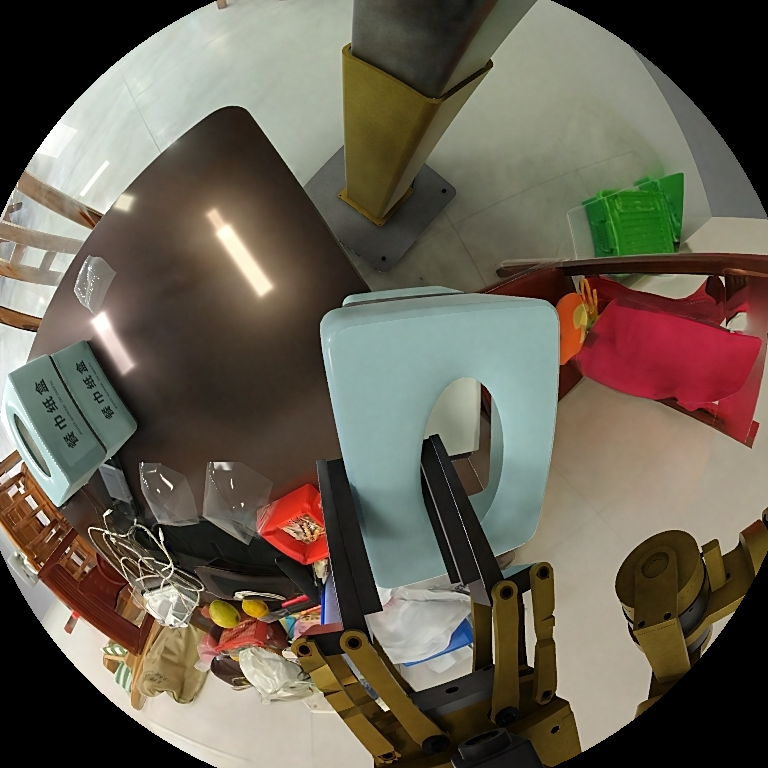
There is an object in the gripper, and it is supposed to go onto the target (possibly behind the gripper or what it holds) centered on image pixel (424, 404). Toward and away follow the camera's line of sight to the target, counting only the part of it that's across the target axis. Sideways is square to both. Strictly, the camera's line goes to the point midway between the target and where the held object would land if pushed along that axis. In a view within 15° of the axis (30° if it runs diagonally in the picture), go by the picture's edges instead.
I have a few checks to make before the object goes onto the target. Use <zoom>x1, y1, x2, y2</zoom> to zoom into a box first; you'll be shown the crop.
<zoom>250, 290, 560, 600</zoom>
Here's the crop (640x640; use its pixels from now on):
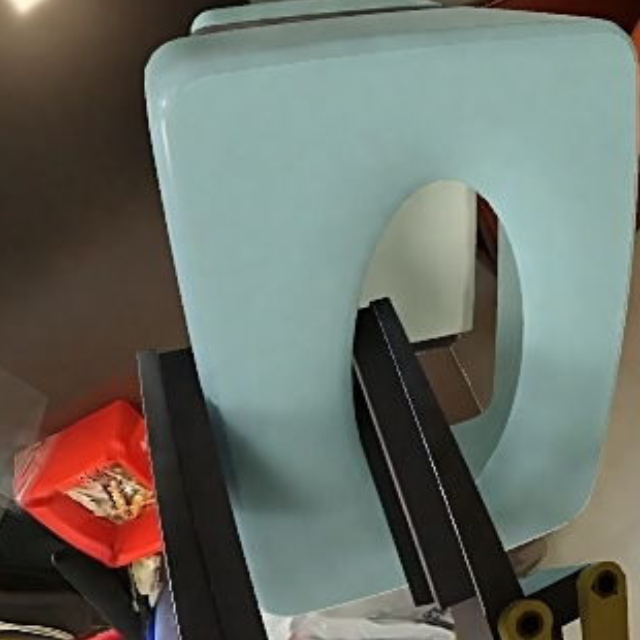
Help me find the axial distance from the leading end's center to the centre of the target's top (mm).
19.4 mm
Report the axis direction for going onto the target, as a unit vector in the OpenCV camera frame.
[-0.11, -0.33, 0.94]
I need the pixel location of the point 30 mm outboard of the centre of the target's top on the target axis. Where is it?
(382, 274)
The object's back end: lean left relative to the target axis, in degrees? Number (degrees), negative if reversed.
-6
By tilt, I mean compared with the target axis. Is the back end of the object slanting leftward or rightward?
It slants rightward.
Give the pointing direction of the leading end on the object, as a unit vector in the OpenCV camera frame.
[-0.19, -0.25, 0.95]
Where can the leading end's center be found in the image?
(355, 269)
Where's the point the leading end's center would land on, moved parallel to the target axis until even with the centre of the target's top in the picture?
(343, 245)
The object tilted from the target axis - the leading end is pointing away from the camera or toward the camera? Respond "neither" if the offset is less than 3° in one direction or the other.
neither
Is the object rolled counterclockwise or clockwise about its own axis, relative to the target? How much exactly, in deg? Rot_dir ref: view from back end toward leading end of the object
0°
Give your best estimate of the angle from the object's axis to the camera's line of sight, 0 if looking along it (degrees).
29°
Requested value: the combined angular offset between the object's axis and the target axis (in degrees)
6°
